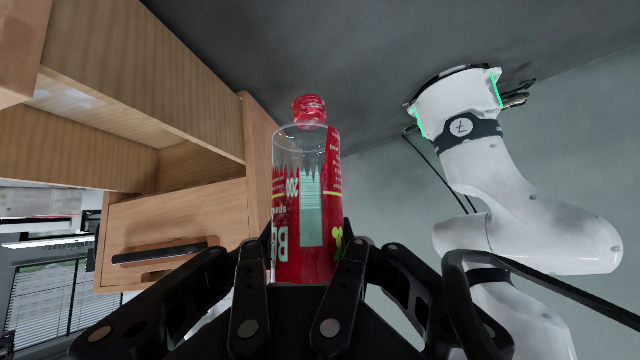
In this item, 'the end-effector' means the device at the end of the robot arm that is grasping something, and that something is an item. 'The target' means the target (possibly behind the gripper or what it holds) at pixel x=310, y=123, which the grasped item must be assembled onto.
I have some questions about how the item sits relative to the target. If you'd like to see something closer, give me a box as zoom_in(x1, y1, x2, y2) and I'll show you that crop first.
zoom_in(200, 80, 380, 260)
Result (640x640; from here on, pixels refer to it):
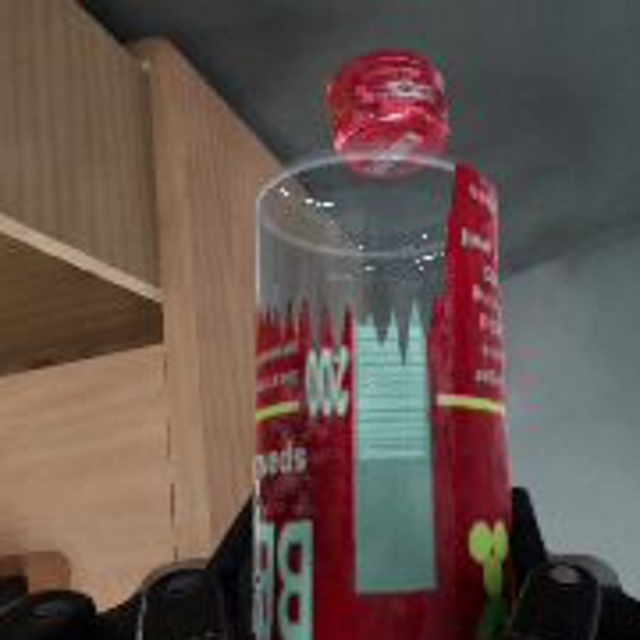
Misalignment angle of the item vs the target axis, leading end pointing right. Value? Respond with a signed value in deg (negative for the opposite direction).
6
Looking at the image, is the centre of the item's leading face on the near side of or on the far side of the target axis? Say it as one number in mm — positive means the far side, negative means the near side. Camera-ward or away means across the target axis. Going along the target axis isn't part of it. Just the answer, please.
-2.5
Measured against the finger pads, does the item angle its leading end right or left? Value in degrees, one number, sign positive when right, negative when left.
-1
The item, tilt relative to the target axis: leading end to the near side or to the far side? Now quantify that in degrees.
0°
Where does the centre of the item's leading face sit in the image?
(377, 195)
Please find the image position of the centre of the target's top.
(393, 154)
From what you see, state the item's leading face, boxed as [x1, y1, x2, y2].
[265, 136, 485, 238]
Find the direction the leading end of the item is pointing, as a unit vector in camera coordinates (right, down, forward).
[-0.03, -0.97, 0.23]
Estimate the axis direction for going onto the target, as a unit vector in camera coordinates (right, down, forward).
[-0.14, -0.96, 0.22]
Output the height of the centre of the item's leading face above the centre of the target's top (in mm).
11.1 mm
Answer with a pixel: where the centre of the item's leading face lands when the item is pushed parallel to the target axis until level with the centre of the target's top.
(371, 152)
